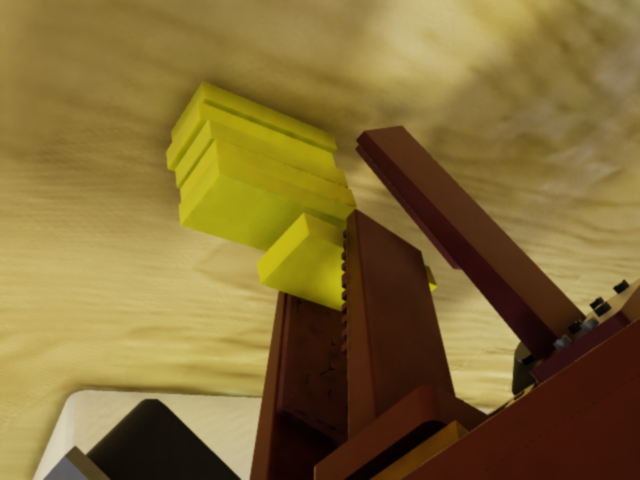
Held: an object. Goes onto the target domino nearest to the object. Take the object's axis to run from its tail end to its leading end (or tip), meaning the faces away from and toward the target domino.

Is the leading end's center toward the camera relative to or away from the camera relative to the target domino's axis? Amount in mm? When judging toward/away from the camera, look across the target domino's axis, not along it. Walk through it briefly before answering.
Leading end at x=346, y=264, target domino at x=274, y=226
Gap along the axis ≈ 11.6 mm
Pushed straight on, it lands at x=337, y=231
Its miss has a component of 20.3 px away from the camera
Scale that way ≈ 2.35 px/mm
Offset = 20.3 / 2.35 = 8.6 mm
=> 8.6 mm away

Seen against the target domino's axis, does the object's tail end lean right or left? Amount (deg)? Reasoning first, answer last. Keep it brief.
Leading end at x=346, y=264
10 mm back along its center line: x=355, y=293
If it were straight, that would be at x=355, y=294
The difference has a component of 0.5 px right
At about 3.9 px/mm, that's 0.5 / 3.9 = 0.1 mm
Its tail end leans asin(0.1 / 10) = 1° that way, so its leading end points left
=> 1 deg right

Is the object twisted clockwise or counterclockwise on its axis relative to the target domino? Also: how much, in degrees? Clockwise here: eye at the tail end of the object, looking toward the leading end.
3 deg clockwise

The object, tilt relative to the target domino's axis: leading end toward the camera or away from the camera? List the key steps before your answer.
If it were straight, the object would be seen about 54° from end-on
It's seen about 51° from end-on
Its tail end leans 54 - 51 = 3° toward the camera, so its leading end points away from the camera
=> away

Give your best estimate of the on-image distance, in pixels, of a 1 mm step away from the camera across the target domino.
2.4

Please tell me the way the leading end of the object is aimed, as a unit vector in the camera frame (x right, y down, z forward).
[-0.20, -0.72, 0.67]

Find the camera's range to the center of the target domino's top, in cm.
17.7 cm
